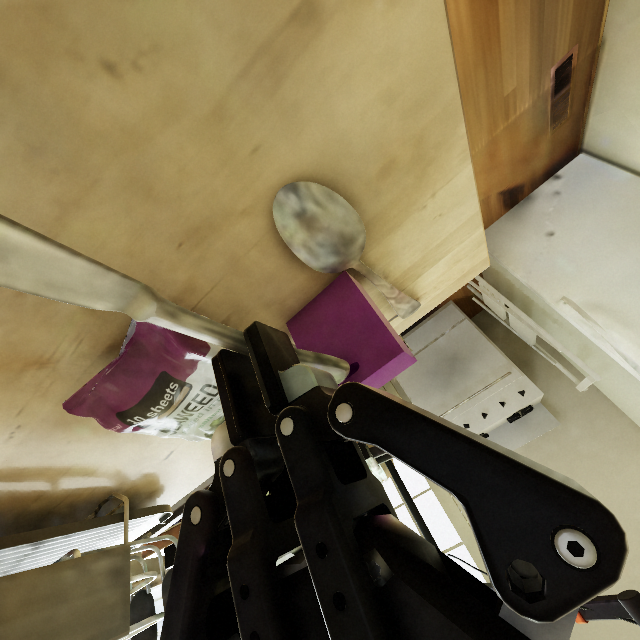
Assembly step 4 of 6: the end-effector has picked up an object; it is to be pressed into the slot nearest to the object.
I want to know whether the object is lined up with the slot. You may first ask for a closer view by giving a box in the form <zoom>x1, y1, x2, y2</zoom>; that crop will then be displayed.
<zoom>290, 330, 390, 430</zoom>
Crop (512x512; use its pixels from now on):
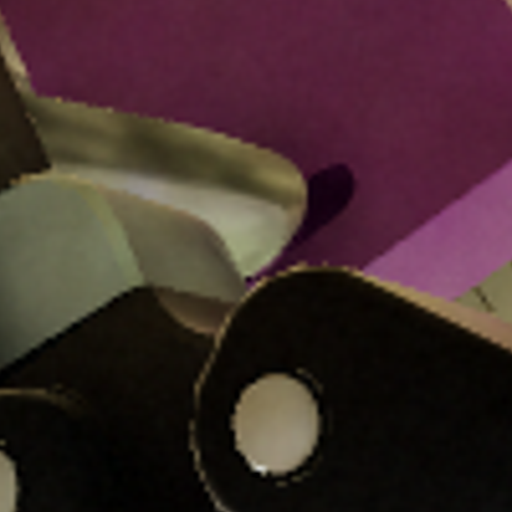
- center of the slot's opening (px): (268, 237)
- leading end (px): (262, 252)
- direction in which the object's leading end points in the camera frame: [0.58, 0.34, 0.74]
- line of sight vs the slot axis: 31°
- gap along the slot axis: 1 mm
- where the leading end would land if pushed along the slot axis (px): (268, 253)
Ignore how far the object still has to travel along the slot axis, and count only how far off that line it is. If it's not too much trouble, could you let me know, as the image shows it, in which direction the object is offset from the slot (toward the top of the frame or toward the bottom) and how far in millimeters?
Toward the bottom of the frame, 2 mm
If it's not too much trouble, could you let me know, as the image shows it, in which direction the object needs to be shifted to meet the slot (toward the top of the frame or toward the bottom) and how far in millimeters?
Toward the top of the frame, 2 mm
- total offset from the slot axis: 2 mm
